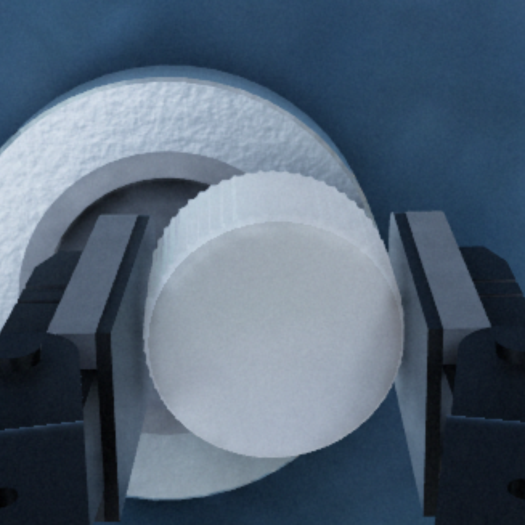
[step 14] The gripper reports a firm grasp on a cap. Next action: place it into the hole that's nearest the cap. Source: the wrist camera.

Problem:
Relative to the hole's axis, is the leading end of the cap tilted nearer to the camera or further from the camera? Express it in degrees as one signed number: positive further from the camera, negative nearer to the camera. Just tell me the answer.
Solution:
-4.0
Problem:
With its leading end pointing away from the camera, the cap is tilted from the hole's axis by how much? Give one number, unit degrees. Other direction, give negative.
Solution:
-4.0
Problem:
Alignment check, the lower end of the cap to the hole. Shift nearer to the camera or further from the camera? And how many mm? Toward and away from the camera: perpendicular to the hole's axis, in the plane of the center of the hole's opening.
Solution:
7.8 mm further
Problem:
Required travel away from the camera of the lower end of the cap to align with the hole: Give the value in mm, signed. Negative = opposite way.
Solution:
7.8
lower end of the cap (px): (270, 286)
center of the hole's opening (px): (167, 295)
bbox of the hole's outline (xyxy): [45, 178, 287, 409]
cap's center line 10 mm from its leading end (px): (273, 317)
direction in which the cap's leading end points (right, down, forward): [-0.07, -0.21, 0.97]
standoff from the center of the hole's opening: 18.4 mm
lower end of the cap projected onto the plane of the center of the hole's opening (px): (265, 246)
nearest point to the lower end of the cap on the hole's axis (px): (160, 340)
